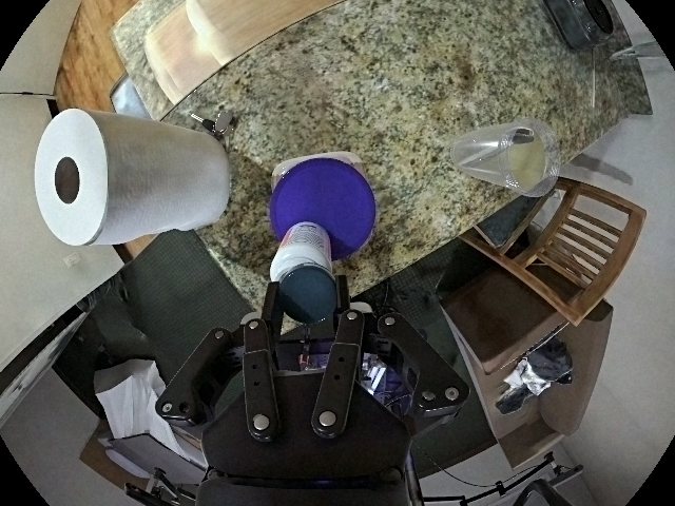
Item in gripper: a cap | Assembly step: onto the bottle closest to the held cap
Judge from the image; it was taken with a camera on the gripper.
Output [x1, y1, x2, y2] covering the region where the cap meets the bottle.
[270, 240, 400, 370]
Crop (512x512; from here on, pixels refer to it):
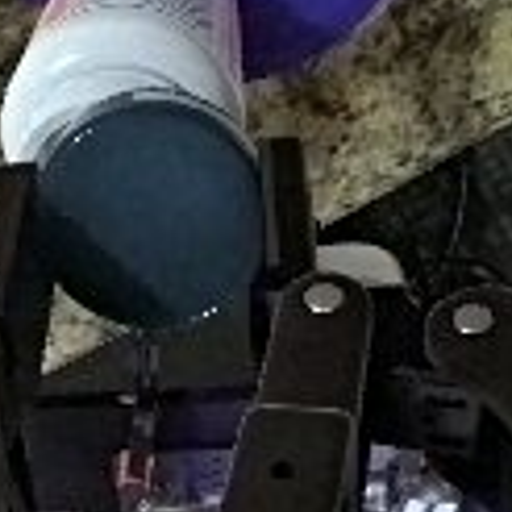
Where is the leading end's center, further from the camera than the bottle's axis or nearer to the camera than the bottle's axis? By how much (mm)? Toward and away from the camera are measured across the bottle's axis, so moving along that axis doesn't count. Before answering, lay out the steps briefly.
Leading end at (156, 196), bottle at (111, 191)
Gap along the axis ≈ 10.1 mm
Pushed straight on, it lands at (159, 170)
Its miss has a component of 28.5 px nearer to the camera
Scale that way ≈ 4.87 px/mm
Offset = 28.5 / 4.87 = 5.9 mm
Final answer: nearer, 5.9 mm
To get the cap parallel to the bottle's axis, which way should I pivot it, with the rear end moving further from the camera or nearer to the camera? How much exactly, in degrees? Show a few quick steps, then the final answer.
If it were straight, the cap would be seen about 28° from end-on
It's seen about 20° from end-on
Its rear end leans 28 - 20 = 8° nearer to the camera, so its leading end points further from the camera
Final answer: further, 8 degrees
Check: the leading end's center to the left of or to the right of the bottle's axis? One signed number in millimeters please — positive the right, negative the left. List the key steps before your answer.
Leading end at (156, 196), bottle at (111, 191)
Gap along the axis ≈ 10.1 mm
Pushed straight on, it lands at (159, 170)
Its miss has a component of 44.5 px to the right
Scale that way ≈ 5.51 px/mm
Offset = 44.5 / 5.51 = 8.1 mm
Final answer: 8.1
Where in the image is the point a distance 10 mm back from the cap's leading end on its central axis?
(151, 217)
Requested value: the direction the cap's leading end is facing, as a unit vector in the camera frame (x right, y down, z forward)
[-0.02, -0.20, 0.98]
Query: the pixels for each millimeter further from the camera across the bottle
4.8
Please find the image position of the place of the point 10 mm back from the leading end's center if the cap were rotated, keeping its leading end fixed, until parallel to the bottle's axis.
(153, 225)
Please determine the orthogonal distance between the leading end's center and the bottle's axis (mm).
10.0 mm
